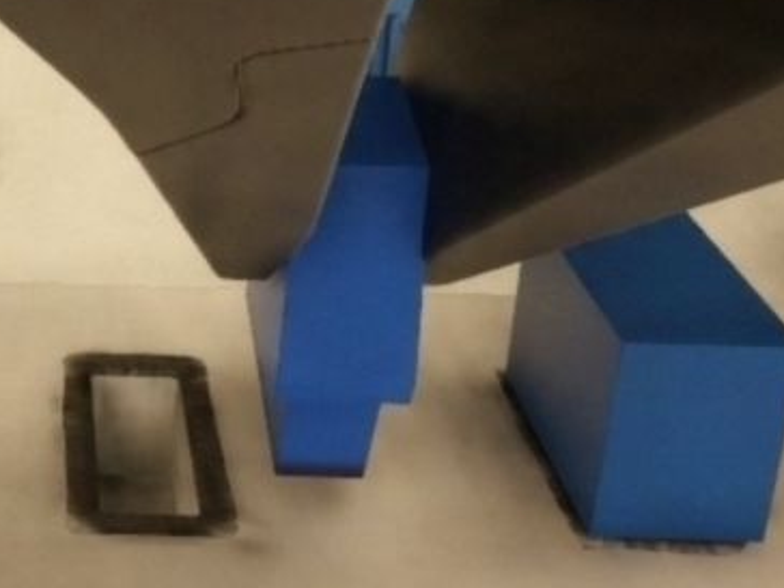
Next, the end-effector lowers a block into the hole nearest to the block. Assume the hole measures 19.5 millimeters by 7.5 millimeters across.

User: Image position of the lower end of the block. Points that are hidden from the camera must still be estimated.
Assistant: [300, 380]

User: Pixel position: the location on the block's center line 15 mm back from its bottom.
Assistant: [327, 241]

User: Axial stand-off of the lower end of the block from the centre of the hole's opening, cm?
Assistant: 0.4 cm

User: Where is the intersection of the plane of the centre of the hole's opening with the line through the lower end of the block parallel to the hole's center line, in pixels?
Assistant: [296, 425]

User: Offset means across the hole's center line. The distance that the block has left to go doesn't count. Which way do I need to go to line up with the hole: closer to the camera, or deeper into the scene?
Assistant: Closer to the camera.

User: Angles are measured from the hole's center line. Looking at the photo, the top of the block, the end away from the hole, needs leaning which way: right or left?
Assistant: left

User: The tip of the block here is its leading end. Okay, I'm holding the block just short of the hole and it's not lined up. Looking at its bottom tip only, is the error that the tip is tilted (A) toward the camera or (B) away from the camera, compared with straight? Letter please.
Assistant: B

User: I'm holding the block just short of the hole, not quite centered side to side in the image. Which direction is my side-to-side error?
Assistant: Rightward.

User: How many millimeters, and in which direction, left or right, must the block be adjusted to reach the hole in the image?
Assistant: 12 mm, left

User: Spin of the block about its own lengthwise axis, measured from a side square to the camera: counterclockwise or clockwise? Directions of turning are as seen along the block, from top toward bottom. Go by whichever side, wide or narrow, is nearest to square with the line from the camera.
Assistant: counterclockwise

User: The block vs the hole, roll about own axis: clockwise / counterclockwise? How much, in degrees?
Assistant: 0.8° counterclockwise

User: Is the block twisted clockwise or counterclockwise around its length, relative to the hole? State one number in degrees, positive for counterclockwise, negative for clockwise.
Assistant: 0.8
